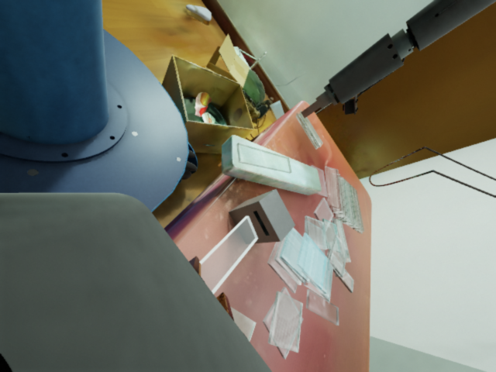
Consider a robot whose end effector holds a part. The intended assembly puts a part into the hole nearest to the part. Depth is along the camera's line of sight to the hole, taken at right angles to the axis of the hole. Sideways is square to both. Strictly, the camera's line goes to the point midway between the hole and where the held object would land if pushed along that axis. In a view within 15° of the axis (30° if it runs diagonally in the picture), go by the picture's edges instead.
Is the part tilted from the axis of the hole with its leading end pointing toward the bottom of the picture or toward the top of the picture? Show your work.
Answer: Leading end at (252, 227)
50 mm back along its center line: (216, 266)
If it were straight, that would be at (212, 261)
The difference has a component of 7.0 px toward the bottom of the picture
At about 1.3 px/mm, that's 7.0 / 1.3 = 5.4 mm
Its back end leans asin(5.4 / 50) = 6° that way, so its leading end points toward the top of the picture
Answer: Up

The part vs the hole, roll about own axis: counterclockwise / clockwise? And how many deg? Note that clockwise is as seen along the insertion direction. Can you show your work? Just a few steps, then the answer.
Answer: Across its leading end, its midline runs from (247, 216) to (256, 238)
Matched to the hole, that would run from (244, 216) to (259, 238)
So it's rolled about 16° clockwise
Answer: 16° clockwise

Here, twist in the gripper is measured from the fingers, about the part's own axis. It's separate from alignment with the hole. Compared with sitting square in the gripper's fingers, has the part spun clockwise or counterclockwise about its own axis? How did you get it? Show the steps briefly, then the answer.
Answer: Across its leading end, its midline runs from (247, 216) to (256, 238)
Square in the fingers, that would run from (244, 216) to (259, 238)
So it's rolled about 16° clockwise
Answer: Clockwise

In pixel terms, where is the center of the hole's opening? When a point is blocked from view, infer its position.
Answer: (261, 223)

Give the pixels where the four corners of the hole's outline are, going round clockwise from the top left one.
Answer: (253, 211), (256, 210), (269, 235), (265, 235)

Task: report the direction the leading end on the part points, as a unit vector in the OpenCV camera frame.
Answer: [0.58, -0.46, 0.68]

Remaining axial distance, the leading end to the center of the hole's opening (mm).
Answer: 11.9 mm

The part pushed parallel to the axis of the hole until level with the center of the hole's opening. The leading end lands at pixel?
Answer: (259, 221)
